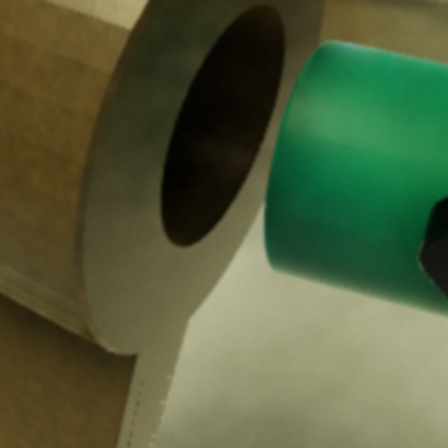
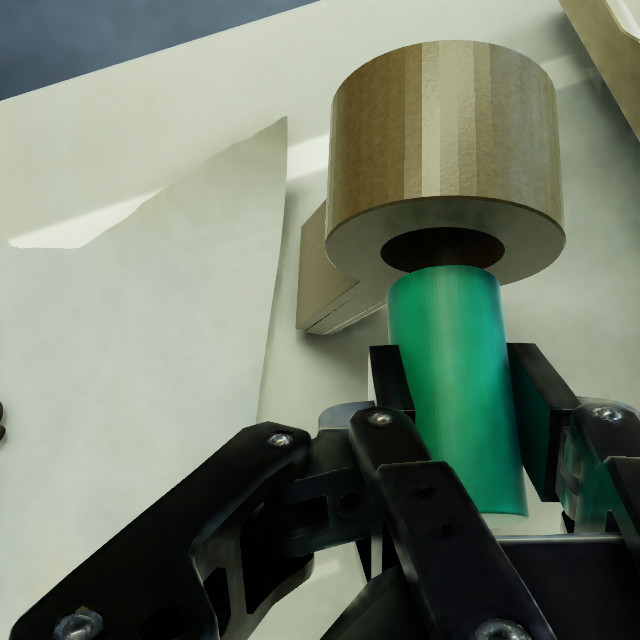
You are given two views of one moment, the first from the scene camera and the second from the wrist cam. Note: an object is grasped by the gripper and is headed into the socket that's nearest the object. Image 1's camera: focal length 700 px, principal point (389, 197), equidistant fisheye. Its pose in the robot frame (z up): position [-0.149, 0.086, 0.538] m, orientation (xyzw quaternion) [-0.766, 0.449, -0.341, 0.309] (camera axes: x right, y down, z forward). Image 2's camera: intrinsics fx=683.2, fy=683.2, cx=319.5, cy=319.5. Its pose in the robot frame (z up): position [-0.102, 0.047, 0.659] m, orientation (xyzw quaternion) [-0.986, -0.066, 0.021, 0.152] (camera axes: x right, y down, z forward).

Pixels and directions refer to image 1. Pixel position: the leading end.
(305, 156)
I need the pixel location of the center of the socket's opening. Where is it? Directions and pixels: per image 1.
(228, 127)
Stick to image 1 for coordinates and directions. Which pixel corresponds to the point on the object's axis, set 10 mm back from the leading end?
(383, 175)
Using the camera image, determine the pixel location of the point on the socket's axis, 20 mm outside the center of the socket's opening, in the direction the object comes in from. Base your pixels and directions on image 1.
(375, 184)
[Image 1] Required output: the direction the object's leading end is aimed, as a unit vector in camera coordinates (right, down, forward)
[-0.97, -0.24, 0.11]
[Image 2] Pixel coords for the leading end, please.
(442, 291)
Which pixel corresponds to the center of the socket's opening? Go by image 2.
(441, 253)
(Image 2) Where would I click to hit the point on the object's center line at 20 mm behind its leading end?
(449, 362)
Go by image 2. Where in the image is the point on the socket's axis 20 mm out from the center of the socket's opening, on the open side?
(442, 325)
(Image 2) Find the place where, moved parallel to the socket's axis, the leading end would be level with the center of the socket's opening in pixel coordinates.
(441, 253)
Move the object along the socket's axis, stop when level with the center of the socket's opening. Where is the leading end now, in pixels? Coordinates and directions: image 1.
(229, 127)
